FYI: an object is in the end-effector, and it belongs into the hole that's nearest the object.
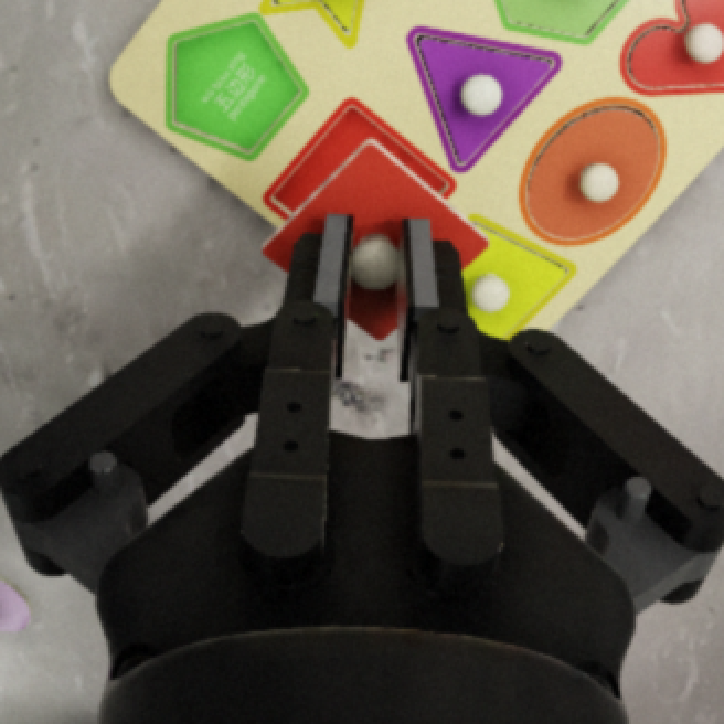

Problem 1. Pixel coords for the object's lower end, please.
[375, 242]

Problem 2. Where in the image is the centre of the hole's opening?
[359, 192]

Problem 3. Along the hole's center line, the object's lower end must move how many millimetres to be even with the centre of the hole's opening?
71.3 mm

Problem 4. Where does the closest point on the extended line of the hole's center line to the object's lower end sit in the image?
[355, 282]

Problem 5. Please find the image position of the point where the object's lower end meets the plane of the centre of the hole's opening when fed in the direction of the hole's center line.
[375, 160]

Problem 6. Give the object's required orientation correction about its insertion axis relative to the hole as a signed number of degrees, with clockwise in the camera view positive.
-2°

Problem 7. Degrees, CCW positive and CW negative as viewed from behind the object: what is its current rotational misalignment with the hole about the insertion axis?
-2°

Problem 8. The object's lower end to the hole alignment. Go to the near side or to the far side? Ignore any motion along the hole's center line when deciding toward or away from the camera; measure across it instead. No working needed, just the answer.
far side

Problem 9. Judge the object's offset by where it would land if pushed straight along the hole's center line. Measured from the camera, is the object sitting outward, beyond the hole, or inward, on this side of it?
Inward
